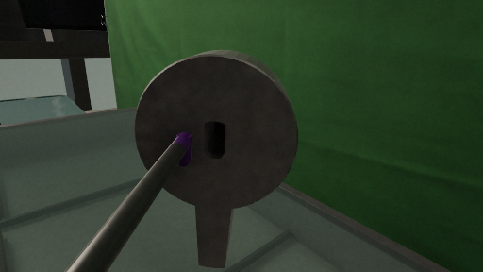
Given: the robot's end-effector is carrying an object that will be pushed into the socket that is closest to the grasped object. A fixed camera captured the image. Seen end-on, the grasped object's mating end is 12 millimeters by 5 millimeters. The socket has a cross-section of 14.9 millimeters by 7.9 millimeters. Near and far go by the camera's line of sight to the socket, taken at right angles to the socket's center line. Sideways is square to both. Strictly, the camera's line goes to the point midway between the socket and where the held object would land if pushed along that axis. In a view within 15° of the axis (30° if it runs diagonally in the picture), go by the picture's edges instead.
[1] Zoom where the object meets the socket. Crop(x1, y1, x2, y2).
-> crop(130, 110, 250, 230)
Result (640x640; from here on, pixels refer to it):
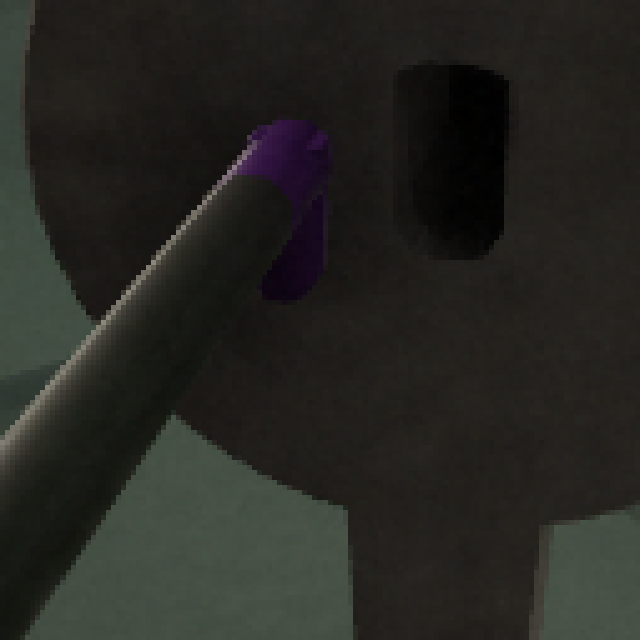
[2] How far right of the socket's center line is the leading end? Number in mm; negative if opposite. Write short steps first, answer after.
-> Leading end at [296, 198], socket at [449, 164]
Gap along the axis ≈ 6.3 mm
Pushed straight in, it lands at [320, 165]
Its miss has a component of 111.3 px left
Scale that way ≈ 14.21 px/mm
Offset = 111.3 / 14.21 = 7.8 mm
=> -7.8
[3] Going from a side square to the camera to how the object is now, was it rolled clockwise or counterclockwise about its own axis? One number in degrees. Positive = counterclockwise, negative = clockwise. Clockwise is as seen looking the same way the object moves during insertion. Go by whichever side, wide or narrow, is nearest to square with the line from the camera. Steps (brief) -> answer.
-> Across its leading end, its midline runs from [260, 194] to [333, 203]
Square to the camera, that would run from [265, 178] to [328, 219]
So it's rolled about 29° counterclockwise
=> 29
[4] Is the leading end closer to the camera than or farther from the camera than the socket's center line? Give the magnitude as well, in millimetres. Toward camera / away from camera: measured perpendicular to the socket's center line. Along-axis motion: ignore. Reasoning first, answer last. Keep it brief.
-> Leading end at [296, 198], socket at [449, 164]
Gap along the axis ≈ 6.3 mm
Pushed straight in, it lands at [320, 165]
Its miss has a component of 64.1 px farther from the camera
Scale that way ≈ 12.82 px/mm
Offset = 64.1 / 12.82 = 5.0 mm
=> 5.0 mm farther
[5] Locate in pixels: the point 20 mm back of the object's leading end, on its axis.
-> [197, 341]
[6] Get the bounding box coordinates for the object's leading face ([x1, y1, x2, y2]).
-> [258, 115, 336, 278]
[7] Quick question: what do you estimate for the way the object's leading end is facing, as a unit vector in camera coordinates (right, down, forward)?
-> [0.08, -0.35, 0.93]
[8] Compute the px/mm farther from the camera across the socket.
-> 13.0
